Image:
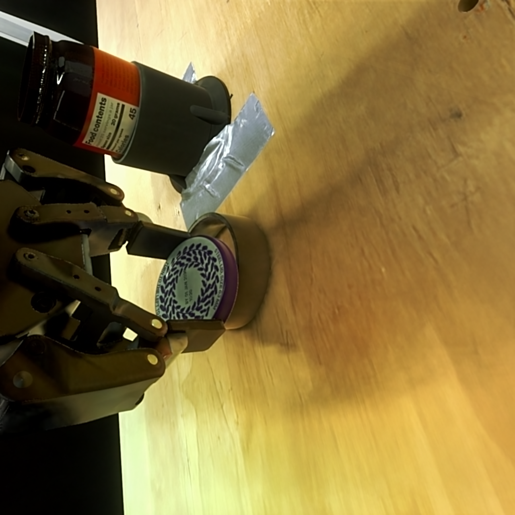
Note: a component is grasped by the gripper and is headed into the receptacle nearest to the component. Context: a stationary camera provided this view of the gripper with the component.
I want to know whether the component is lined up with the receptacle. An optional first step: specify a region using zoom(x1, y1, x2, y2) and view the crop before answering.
zoom(90, 130, 390, 430)
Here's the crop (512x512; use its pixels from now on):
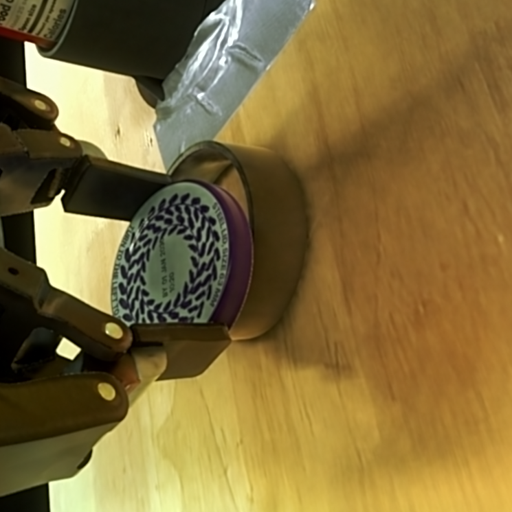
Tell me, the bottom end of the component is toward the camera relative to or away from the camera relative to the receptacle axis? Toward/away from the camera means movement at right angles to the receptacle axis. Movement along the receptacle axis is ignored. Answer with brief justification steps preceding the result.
Leading end at (185, 272), receptacle at (194, 241)
Gap along the axis ≈ 18.3 mm
Pushed straight in, it lands at (228, 274)
Its miss has a component of 35.9 px toward the camera
Scale that way ≈ 1.39 px/mm
Offset = 35.9 / 1.39 = 25.8 mm
Answer: toward
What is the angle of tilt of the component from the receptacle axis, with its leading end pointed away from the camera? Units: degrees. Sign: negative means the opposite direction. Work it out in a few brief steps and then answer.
If it were straight, the component would be seen about 59° from end-on
It's seen about 51° from end-on
Its rear end leans 59 - 51 = 8° toward the camera, so its leading end points away from the camera
Answer: 8
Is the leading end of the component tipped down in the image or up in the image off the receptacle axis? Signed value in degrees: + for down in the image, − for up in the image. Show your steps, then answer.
Leading end at (185, 272)
10 mm back along its center line: (163, 267)
If it were straight, that would be at (160, 271)
The difference has a component of 4.7 px up in the image
At about 2.9 px/mm, that's 4.7 / 2.9 = 1.6 mm
Its rear end leans asin(1.6 / 10) = 9° that way, so its leading end points down in the image
Answer: 9
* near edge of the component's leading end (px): (251, 281)
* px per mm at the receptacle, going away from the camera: 1.3
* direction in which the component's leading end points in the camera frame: [0.64, 0.26, 0.72]
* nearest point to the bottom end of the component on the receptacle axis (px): (154, 238)
